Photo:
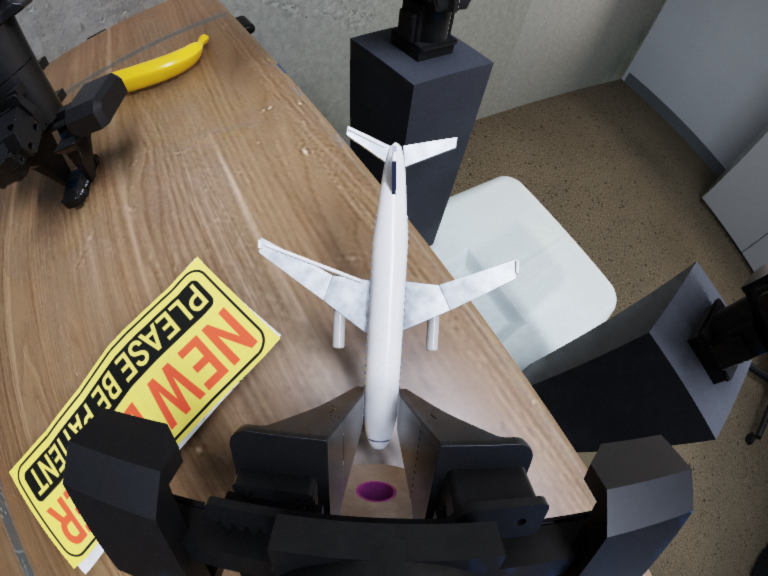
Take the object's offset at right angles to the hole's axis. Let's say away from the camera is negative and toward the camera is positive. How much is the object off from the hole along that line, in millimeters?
+3 mm
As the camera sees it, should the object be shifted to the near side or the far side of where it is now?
the far side
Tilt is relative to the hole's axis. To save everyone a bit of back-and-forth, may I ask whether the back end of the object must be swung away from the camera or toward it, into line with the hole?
Toward
